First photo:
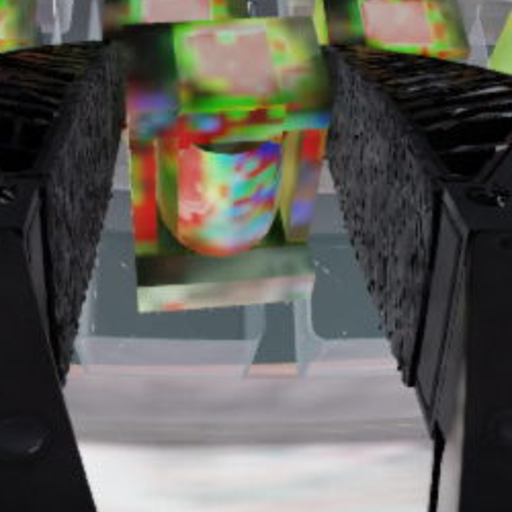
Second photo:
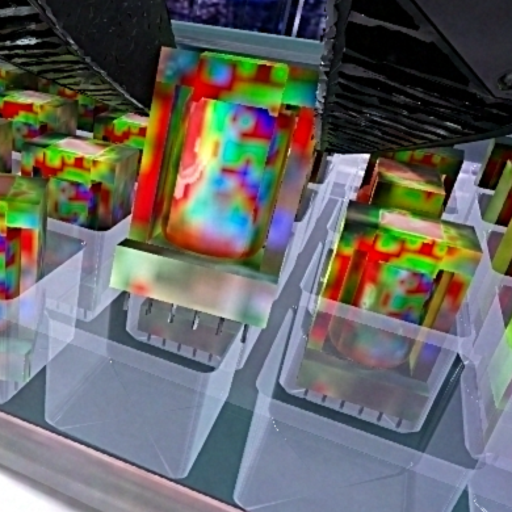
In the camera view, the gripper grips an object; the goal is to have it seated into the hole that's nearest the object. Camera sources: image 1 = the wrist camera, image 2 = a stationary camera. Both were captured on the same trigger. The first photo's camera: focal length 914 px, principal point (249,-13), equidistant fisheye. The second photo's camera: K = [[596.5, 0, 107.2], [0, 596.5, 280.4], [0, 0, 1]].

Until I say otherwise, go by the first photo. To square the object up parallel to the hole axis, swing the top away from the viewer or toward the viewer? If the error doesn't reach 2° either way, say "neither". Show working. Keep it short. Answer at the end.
Lower end at (213,244)
50 mm back along its center line: (224,70)
If it were straight, that would be at (227,109)
The difference has a component of 40.7 px away from the viewer
At about 5.22 px/mm, that's 40.7 / 5.22 = 7.8 mm
Its top leans asin(7.8 / 50) = 9° that way, so its lower end points toward the viewer
Answer: Toward
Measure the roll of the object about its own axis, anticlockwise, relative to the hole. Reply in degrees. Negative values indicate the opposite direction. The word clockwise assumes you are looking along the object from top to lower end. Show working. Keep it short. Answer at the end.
Across its lower end, its midline runs from (149,248) to (277,239)
Matched to the hole, that would run from (149,242) to (278,244)
So it's rolled about 6° anticlockwise
Answer: +6
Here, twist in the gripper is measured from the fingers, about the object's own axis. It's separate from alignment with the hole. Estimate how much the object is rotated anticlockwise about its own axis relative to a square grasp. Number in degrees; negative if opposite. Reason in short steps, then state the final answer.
Across its lower end, its midline runs from (149,248) to (277,239)
Square in the fingers, that would run from (149,242) to (278,244)
So it's rolled about 6° anticlockwise
Answer: +6
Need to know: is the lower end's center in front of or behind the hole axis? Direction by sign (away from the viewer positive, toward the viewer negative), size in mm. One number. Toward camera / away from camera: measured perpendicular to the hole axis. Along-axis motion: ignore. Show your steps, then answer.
The first photo: lower end at (213,244), hole at (166,247)
The second photo: lower end at (196,302), hole at (157,303)
Let g be the gap along the axis, d the offset away from the first photo's camera, and s the offset to the right in the first photo
s ≈ 9.5 mm
In the first photo it looks 0.7 mm out along the axis: 0.41 g + 0.91 d - 0.06 s = 0.7
In the second photo it looks 1.5 mm out along the axis: 0.87 g + 0.47 d - 0.17 s = 1.5
Solving: g = 3.7 mm, d = -0.3 mm
Answer: -0.3
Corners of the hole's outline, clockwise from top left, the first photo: (75,159), (262,164), (268,341), (61,335)
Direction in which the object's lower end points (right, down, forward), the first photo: [-0.06, 0.76, 0.64]
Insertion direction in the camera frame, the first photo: [-0.08, 0.65, 0.75]
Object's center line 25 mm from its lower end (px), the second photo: (220,195)
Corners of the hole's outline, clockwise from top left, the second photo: (38,314), (117,250), (260,293), (212,376)
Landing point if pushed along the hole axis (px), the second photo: (193,316)
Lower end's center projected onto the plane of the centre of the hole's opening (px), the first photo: (212,251)
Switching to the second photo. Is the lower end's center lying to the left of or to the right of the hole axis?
Right
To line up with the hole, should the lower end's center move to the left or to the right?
Left
